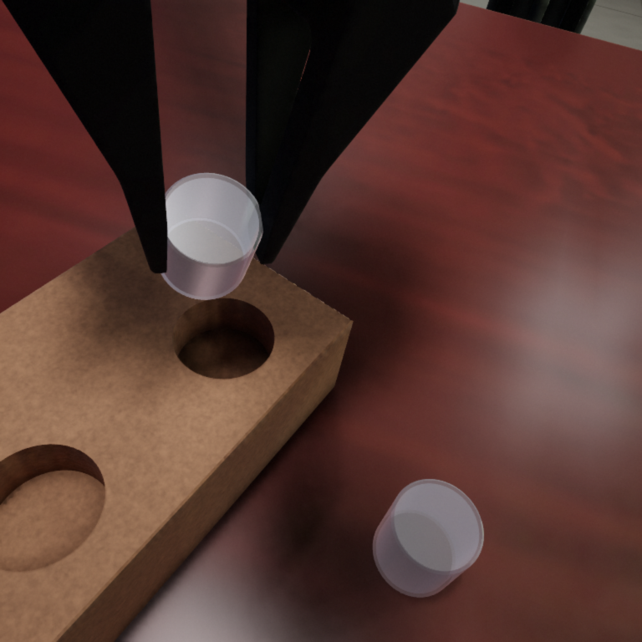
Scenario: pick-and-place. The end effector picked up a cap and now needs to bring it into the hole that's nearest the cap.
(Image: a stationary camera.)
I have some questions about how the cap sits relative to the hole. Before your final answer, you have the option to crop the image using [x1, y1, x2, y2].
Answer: [0, 90, 340, 430]
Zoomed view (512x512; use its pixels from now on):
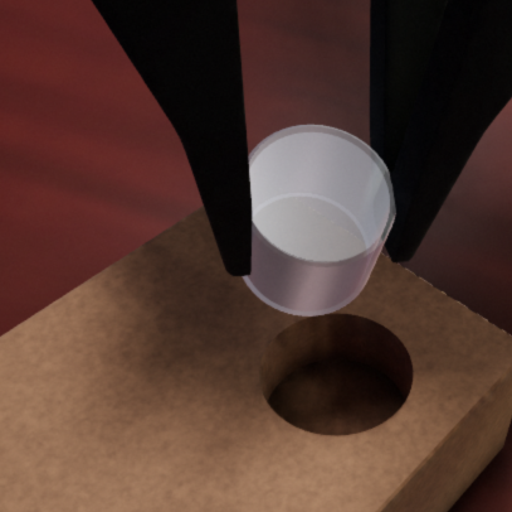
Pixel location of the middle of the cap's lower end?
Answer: (305, 252)
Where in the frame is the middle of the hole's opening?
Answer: (337, 371)
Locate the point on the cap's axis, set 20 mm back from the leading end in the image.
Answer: (317, 205)
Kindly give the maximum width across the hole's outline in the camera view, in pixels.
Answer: 154 px
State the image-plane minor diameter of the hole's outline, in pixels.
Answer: 122 px
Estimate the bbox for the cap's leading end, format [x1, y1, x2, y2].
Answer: [235, 191, 372, 316]
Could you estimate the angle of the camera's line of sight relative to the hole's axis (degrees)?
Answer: 37°
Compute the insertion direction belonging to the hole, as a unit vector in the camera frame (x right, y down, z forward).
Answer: [-0.13, 0.62, 0.77]
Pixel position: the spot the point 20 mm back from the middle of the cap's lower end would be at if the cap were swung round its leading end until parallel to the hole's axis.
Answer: (302, 168)
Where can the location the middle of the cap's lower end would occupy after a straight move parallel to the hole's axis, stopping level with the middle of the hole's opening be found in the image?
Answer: (307, 302)
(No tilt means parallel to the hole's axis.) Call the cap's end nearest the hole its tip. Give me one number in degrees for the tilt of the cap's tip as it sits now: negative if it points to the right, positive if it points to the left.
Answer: +7°
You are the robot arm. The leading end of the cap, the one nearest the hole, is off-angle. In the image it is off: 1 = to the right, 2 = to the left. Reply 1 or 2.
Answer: 2
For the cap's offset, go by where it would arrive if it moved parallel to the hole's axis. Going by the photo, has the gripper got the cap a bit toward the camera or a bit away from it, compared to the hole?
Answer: A bit away from the camera, 17.2 mm.
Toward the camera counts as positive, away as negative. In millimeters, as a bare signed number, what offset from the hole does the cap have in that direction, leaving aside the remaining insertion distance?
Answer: -17.2
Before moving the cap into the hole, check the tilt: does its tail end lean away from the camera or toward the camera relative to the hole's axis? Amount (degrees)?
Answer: toward, 22°
